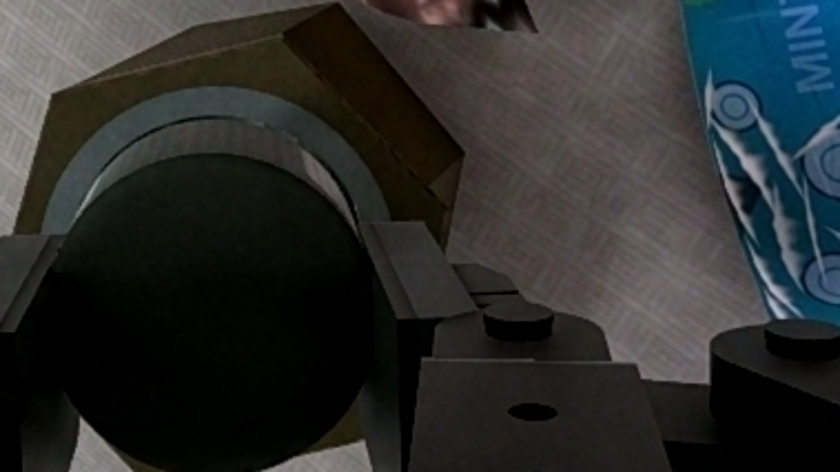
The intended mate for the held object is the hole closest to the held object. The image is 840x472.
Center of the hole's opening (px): [216, 265]
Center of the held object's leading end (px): [215, 259]
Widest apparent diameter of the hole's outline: 303 px
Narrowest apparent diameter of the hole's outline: 298 px
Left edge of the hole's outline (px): [66, 264]
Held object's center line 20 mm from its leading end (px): [211, 311]
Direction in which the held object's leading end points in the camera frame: [0.03, -0.10, 0.99]
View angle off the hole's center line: 10.3 deg
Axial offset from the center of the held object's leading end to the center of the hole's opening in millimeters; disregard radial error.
Can't tell exactly when looking along the axis: roughly 8 to 26 mm. A look from the side would help.
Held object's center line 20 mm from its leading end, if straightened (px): [207, 297]
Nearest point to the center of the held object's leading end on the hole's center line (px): [211, 291]
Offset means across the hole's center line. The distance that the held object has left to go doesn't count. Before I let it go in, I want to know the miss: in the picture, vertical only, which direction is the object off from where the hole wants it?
Up
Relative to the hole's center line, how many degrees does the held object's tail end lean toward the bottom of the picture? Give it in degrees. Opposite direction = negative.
+3.9
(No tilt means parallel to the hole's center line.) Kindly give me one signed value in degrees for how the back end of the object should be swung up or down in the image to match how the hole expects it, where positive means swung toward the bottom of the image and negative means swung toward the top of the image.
-3.9°
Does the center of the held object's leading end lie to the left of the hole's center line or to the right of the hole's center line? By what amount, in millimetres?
Right, 0.3 mm
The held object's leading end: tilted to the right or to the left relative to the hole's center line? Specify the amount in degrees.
Left, 1.0 deg
